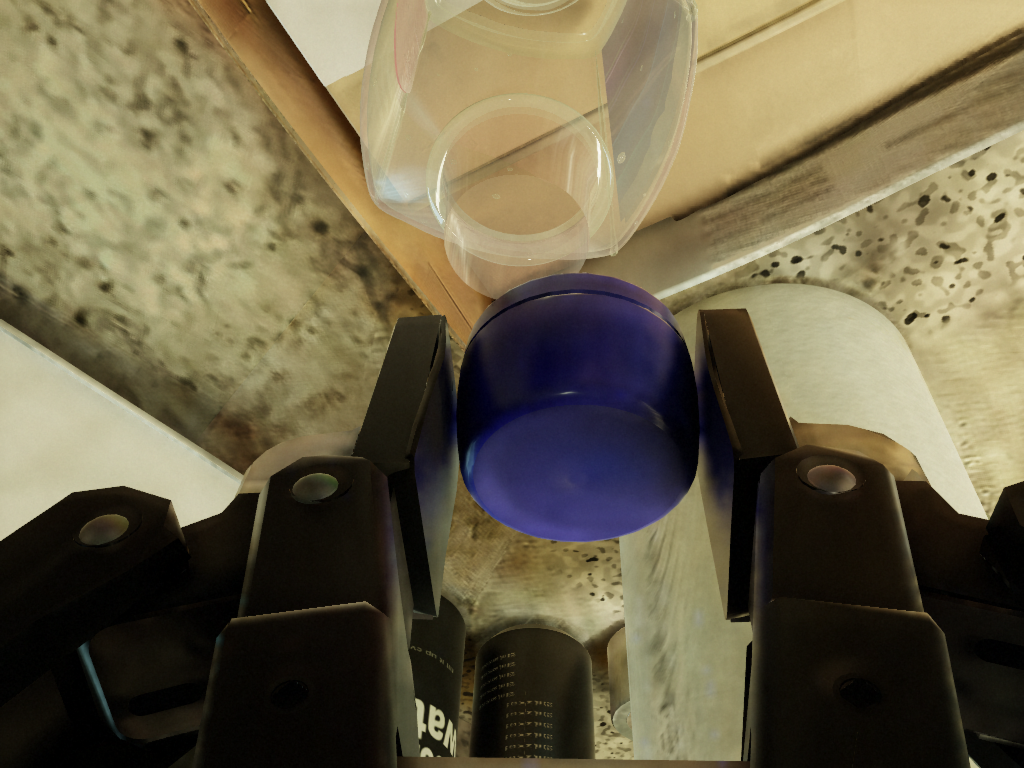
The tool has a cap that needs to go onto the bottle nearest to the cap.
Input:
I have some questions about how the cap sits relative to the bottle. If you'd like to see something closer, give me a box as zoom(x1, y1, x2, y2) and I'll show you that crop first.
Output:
zoom(240, 0, 740, 500)
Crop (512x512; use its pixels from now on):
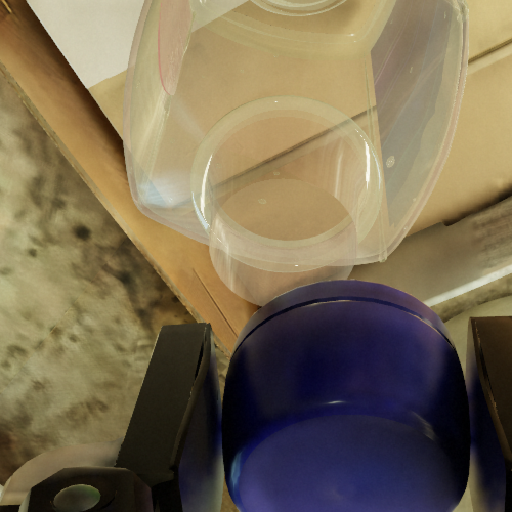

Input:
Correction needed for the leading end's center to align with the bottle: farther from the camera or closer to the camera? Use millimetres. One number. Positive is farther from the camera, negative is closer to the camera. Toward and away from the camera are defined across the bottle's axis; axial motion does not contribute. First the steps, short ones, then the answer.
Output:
Leading end at (343, 363), bottle at (283, 247)
Gap along the axis ≈ 25.5 mm
Pushed straight on, it lands at (340, 262)
Its miss has a component of 14.9 px farther from the camera
Scale that way ≈ 5.66 px/mm
Offset = 14.9 / 5.66 = 2.6 mm
Answer: -2.6

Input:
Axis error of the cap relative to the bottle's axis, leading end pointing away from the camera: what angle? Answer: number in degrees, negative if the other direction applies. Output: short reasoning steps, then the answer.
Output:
If it were straight, the cap would be seen about 37° from end-on
It's seen about 43° from end-on
Its rear end leans 43 - 37 = 6° farther from the camera, so its leading end points closer to the camera
Answer: -6
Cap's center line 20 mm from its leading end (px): (346, 478)
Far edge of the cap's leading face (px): (339, 439)
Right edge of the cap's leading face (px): (455, 364)
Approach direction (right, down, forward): [0.03, -0.63, 0.78]
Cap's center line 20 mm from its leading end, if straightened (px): (346, 467)
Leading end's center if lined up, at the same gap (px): (277, 347)
